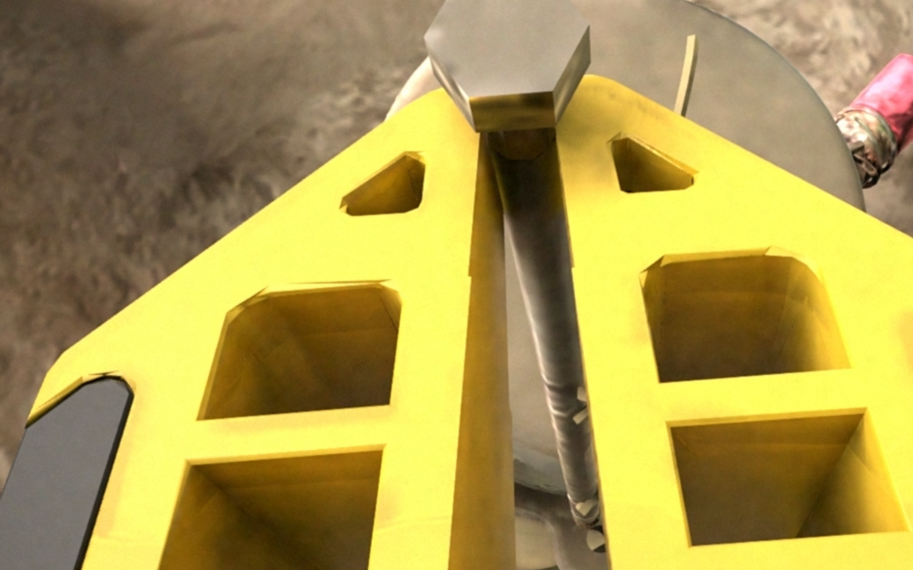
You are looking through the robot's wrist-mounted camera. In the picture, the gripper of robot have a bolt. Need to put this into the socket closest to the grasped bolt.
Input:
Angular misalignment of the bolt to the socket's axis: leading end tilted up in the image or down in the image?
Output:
down
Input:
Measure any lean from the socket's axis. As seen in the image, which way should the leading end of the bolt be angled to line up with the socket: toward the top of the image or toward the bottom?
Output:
top
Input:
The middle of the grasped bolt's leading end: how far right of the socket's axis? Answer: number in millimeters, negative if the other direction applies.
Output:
-6.7
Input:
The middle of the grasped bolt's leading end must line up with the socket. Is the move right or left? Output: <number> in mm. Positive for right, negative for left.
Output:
6.7
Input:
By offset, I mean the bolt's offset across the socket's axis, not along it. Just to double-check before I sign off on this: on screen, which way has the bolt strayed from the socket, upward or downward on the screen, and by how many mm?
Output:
Upward, 2.1 mm
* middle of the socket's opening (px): (600,539)
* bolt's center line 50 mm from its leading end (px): (577,462)
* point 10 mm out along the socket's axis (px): (608,534)
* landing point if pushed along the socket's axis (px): (569,528)
